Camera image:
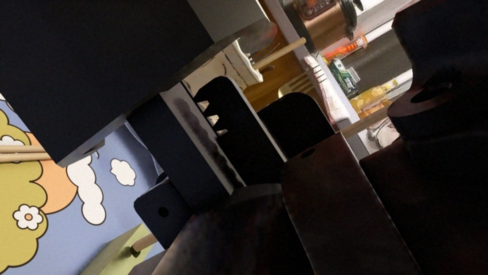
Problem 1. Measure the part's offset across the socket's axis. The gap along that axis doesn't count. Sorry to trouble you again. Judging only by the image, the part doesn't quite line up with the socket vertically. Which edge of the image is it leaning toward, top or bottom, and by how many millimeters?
Top, 1.9 mm
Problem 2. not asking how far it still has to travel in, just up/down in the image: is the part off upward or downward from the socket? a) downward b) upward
b
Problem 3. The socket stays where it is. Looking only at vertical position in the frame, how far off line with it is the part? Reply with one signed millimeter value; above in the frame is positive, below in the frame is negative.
+1.9 mm
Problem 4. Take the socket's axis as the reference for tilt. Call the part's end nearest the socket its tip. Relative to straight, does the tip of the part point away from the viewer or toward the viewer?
away
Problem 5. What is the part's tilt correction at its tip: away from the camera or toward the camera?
The tip needs 5° toward the camera.
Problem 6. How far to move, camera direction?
4.4 mm away from the camera.
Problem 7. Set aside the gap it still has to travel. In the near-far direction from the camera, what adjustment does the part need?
Move it farther from the camera.
